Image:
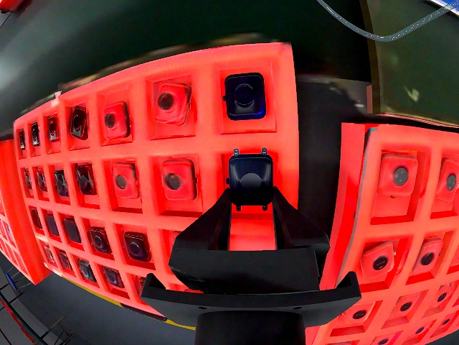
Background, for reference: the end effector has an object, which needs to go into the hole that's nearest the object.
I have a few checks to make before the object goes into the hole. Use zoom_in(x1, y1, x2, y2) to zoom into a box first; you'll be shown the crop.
zoom_in(150, 110, 310, 270)
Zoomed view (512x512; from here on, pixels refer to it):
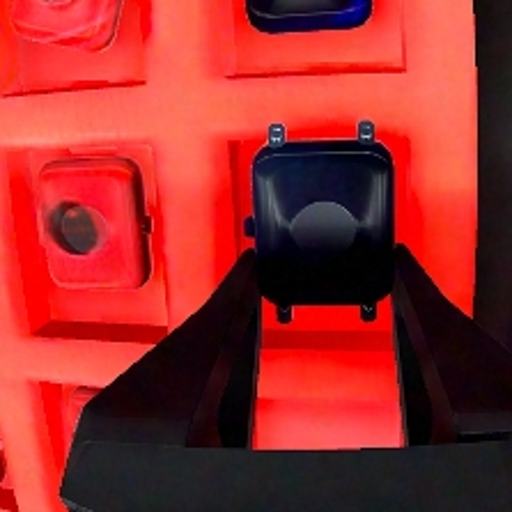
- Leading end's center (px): [324, 220]
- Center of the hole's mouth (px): [321, 249]
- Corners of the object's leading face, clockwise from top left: [251, 140], [392, 135], [392, 295], [259, 298]
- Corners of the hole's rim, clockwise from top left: [227, 139], [410, 135], [409, 351], [240, 348]
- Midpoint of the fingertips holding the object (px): [325, 264]
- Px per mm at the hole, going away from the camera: 3.5
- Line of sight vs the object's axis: 15°
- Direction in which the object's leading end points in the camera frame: [0.10, -0.22, 0.97]
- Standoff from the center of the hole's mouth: 11.7 mm
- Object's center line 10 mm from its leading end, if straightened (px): [319, 230]
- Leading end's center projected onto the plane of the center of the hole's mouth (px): [329, 209]
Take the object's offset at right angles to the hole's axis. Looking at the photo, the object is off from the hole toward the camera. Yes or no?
Yes
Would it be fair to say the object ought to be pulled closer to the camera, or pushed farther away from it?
pushed
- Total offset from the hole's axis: 11.3 mm
